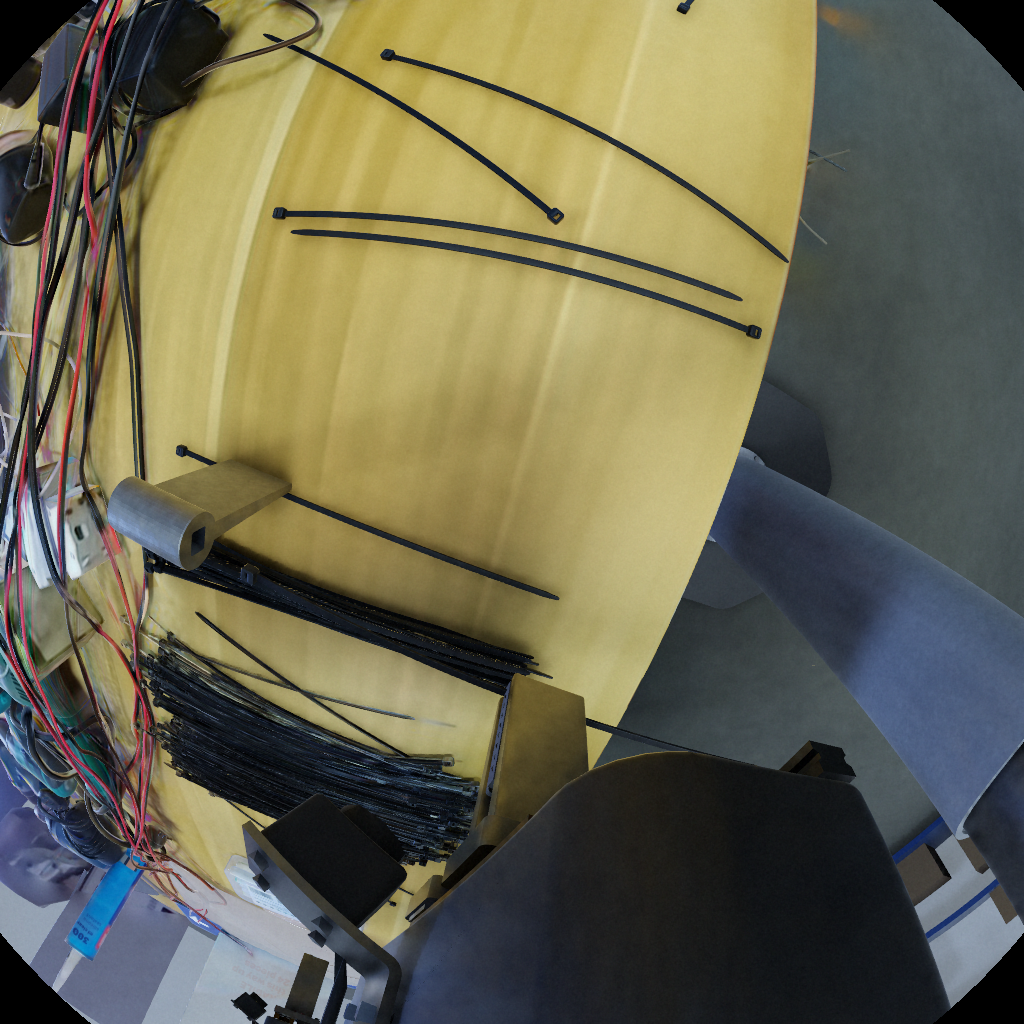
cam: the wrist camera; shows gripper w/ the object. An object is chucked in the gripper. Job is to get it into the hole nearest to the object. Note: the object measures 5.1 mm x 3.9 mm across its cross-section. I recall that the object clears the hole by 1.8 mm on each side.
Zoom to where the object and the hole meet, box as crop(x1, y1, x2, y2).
crop(170, 490, 310, 630)
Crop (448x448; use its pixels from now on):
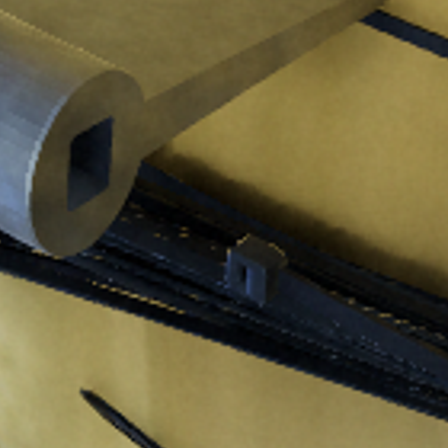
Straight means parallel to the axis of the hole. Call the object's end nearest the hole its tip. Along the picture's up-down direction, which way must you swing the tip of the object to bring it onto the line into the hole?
Downward
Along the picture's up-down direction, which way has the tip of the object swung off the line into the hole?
Upward
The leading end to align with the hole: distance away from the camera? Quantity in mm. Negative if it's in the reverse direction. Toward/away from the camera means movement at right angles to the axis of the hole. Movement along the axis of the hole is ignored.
-5.1
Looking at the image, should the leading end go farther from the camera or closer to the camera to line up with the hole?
closer
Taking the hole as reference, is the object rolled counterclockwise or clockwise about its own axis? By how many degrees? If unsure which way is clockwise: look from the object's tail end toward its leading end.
Can't tell exactly from this view: somewhere between 14 degrees clockwise and 16 degrees counterclockwise. A closer look or another angle would help.
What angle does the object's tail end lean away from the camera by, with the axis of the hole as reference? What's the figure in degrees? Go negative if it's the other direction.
-1
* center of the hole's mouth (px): [90, 164]
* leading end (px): [235, 258]
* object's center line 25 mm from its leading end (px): [436, 368]
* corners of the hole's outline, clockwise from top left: [70, 138], [114, 114], [109, 187], [66, 214]
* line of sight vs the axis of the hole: 58 degrees
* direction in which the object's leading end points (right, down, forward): [-0.92, -0.40, -0.03]
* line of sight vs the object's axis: 64 degrees
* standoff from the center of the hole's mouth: 17.8 mm
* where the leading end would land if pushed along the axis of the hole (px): [104, 194]
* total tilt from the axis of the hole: 4 degrees
